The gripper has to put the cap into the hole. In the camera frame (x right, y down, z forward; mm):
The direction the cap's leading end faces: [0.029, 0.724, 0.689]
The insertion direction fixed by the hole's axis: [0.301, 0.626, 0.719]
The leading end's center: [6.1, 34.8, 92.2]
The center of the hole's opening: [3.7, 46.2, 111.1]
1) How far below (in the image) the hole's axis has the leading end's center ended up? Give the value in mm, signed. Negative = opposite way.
3.8
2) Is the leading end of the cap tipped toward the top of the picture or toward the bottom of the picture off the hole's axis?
down
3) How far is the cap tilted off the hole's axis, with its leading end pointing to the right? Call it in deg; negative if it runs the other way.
-15.7
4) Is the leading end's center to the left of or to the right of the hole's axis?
right
